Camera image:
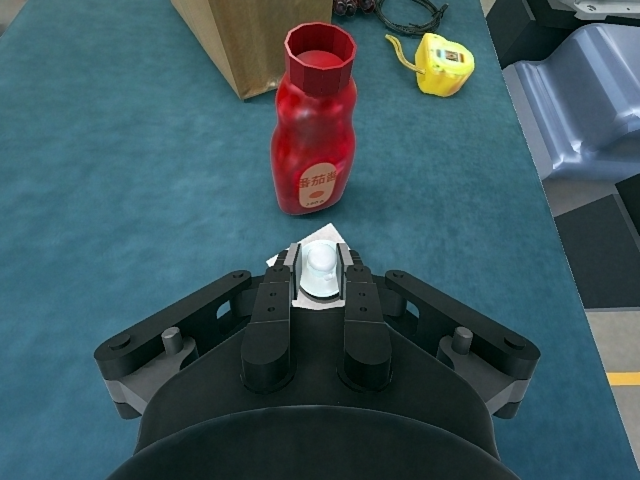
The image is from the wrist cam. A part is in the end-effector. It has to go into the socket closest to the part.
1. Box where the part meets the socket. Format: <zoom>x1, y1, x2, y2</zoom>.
<zoom>280, 220, 380, 320</zoom>
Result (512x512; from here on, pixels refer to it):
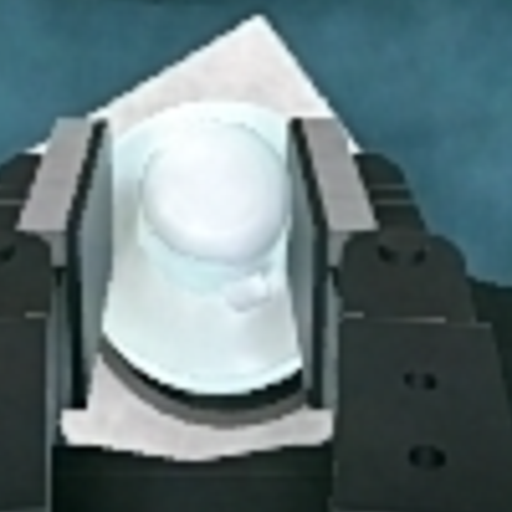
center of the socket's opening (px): [226, 275]
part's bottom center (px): [218, 258]
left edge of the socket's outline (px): [93, 273]
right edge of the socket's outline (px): [357, 277]
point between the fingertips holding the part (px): [198, 205]
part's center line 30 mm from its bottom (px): [215, 198]
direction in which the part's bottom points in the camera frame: [0.03, 0.38, 0.92]
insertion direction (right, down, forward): [-0.08, 0.33, 0.94]
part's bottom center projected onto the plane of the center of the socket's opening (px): [212, 271]

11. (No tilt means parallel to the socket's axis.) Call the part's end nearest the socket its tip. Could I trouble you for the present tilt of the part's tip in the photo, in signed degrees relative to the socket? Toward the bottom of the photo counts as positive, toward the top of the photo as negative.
+3°

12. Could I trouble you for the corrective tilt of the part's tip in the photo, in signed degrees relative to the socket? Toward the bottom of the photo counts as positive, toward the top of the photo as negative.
-3°

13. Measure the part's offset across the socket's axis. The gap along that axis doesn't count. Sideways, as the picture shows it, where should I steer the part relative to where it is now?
Further right

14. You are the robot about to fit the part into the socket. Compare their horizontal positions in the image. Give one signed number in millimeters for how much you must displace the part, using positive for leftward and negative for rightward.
-2.3 mm

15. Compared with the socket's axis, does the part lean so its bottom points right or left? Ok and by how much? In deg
right, 6°

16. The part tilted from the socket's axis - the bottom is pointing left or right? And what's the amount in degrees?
right, 6°
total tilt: 7°
